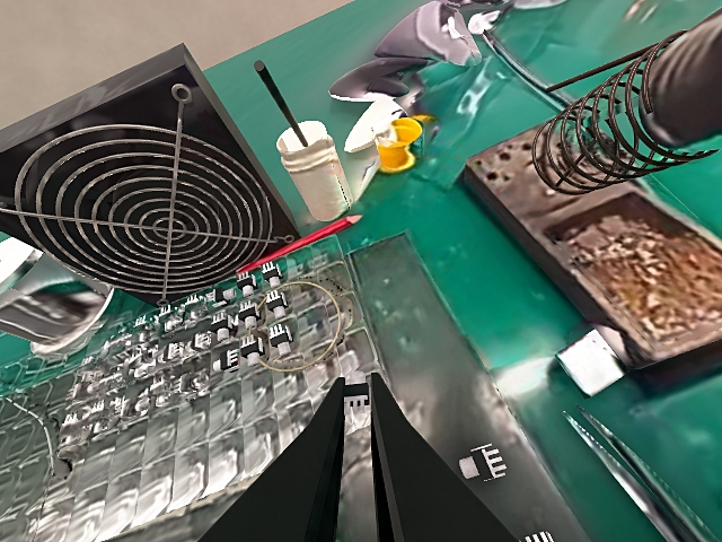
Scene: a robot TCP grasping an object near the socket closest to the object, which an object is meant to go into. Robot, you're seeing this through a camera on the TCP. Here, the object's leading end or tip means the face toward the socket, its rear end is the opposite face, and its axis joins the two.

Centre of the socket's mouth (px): (368, 394)
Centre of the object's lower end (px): (360, 399)
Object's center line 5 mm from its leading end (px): (357, 394)
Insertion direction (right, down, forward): [0.24, 0.52, 0.82]
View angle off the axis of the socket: 15°
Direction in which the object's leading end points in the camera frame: [0.21, 0.70, 0.68]
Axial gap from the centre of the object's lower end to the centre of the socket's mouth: 25 mm
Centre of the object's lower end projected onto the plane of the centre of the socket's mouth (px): (373, 407)

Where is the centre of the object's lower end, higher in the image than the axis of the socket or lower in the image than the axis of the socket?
Lower

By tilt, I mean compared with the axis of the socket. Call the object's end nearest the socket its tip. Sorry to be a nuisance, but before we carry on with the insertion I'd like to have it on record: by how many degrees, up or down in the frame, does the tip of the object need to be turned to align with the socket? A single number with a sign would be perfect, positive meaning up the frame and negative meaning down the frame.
+13°

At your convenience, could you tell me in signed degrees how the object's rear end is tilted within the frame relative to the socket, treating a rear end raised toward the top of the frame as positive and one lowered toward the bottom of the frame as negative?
+13°

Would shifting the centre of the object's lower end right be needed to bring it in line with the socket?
No

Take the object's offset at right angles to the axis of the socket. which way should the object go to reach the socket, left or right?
left
